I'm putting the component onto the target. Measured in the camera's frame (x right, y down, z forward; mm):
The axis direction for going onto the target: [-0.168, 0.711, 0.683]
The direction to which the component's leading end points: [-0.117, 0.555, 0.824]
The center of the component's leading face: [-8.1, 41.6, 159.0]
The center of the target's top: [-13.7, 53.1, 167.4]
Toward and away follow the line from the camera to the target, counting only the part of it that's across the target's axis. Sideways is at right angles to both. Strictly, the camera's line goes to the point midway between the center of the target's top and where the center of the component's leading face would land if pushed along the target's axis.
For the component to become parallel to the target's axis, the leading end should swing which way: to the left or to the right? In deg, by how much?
1° left

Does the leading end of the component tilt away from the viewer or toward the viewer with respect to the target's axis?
away

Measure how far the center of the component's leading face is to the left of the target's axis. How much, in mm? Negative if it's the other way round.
-2.9

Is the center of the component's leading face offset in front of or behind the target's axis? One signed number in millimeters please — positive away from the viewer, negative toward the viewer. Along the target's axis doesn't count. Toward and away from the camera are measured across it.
2.3
